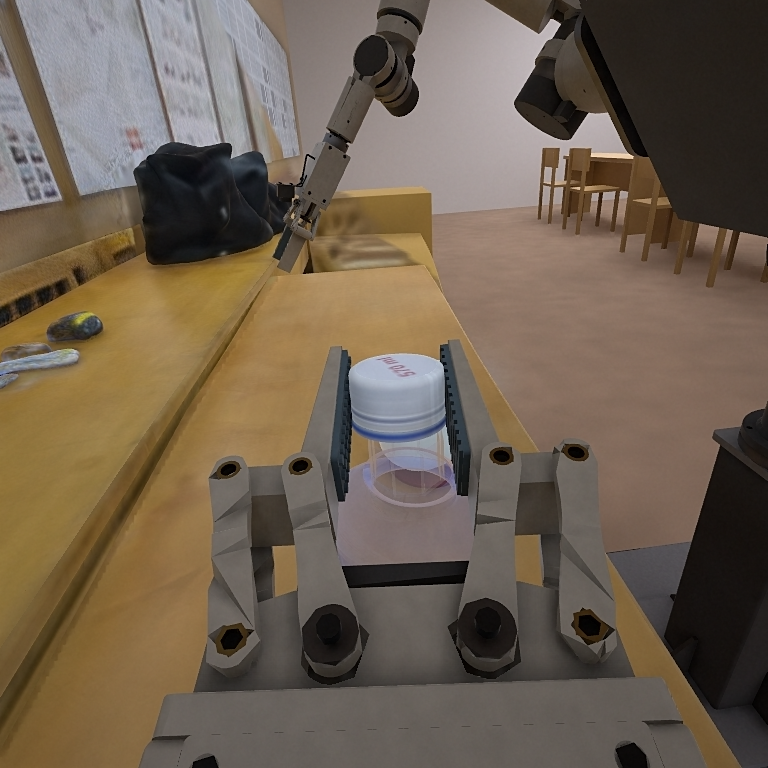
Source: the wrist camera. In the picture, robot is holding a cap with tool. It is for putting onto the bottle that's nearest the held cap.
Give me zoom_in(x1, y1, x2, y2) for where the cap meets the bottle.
zoom_in(300, 350, 470, 520)
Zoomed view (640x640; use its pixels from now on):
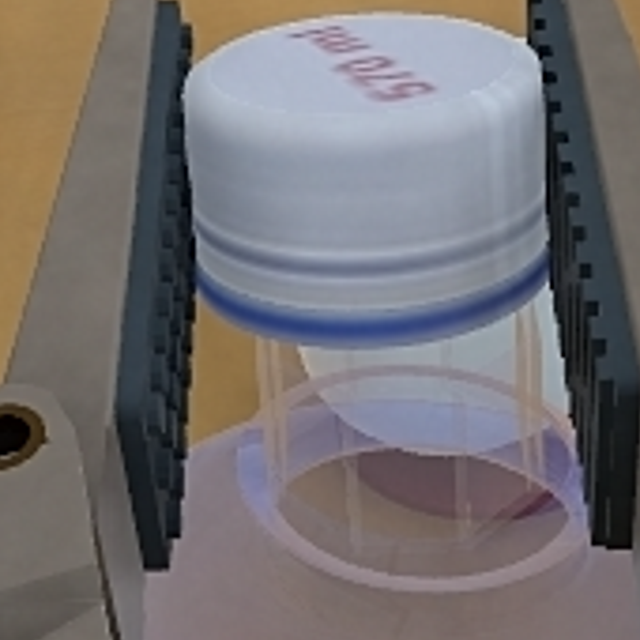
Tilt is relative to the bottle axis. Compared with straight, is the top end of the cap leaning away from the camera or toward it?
Away
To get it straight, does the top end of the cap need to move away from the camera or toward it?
Toward
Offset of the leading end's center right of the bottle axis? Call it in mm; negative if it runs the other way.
-1.7
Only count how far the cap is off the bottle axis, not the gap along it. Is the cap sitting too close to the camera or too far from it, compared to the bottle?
Too far
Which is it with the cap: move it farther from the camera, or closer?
Move it closer to the camera, 2.9 mm.
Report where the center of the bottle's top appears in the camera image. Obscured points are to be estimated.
(394, 316)
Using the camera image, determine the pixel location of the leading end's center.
(373, 268)
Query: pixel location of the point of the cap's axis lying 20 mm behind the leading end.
(361, 70)
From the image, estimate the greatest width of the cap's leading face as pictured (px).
356 px
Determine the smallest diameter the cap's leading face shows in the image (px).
151 px
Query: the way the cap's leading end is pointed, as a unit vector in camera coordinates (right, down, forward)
[0.07, 0.94, 0.35]
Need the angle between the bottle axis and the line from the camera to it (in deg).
57.1°
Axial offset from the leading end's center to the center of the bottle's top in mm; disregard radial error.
3.7 mm
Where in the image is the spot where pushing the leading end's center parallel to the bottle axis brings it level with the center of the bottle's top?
(375, 301)
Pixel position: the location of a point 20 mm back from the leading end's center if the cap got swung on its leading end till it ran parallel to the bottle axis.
(360, 79)
